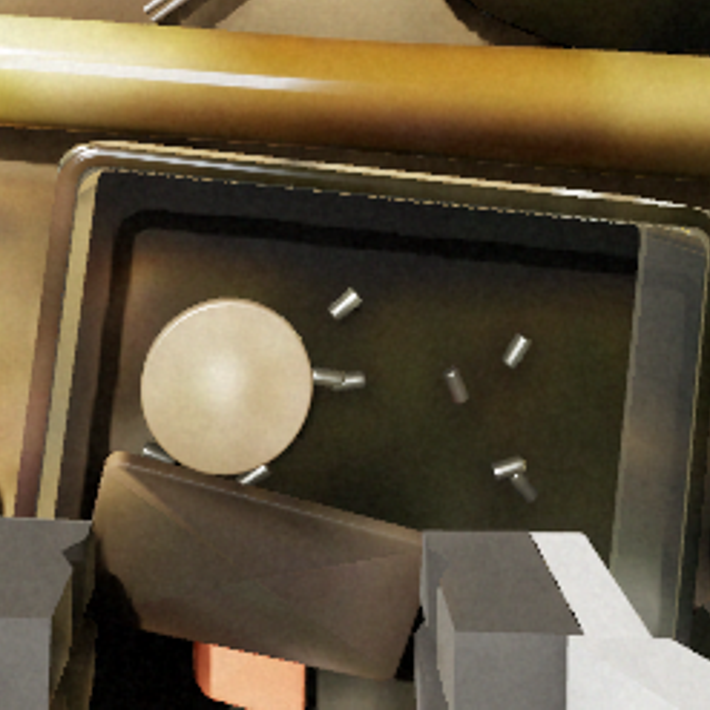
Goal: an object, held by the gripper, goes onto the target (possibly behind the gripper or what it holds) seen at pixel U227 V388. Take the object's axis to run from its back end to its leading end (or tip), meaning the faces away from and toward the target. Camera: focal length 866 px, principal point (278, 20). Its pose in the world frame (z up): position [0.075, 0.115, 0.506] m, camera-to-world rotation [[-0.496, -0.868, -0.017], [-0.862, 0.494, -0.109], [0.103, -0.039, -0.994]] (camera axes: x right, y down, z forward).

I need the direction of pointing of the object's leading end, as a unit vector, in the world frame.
[0.12, -0.19, -0.97]
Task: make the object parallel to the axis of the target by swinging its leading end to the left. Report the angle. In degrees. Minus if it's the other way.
8
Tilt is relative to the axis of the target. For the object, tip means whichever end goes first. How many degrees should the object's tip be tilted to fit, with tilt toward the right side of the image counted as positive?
-8°
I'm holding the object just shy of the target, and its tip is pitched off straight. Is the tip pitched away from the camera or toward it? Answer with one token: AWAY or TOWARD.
TOWARD
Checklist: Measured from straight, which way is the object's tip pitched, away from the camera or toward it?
The tip is pitched 11° toward the camera.
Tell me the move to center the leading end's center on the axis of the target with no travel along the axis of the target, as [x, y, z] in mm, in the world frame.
[7.6, -2.3, 0.0]
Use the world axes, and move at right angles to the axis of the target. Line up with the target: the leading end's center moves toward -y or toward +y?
-y
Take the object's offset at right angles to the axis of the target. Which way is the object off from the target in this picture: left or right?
right
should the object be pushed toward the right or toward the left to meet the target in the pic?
toward the left
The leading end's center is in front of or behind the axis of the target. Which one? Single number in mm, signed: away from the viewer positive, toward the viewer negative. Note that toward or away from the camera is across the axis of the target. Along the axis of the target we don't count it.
7.9
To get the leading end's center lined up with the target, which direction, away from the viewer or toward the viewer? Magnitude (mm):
7.9 mm toward
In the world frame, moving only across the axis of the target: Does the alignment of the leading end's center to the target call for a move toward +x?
Yes
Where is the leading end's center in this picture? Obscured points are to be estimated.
(256, 559)
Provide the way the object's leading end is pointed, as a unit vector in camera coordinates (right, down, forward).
[0.01, -0.16, 0.99]
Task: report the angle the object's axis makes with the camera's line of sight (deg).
41
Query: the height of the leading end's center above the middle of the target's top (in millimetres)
20.6
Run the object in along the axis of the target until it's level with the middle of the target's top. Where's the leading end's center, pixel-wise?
(242, 456)
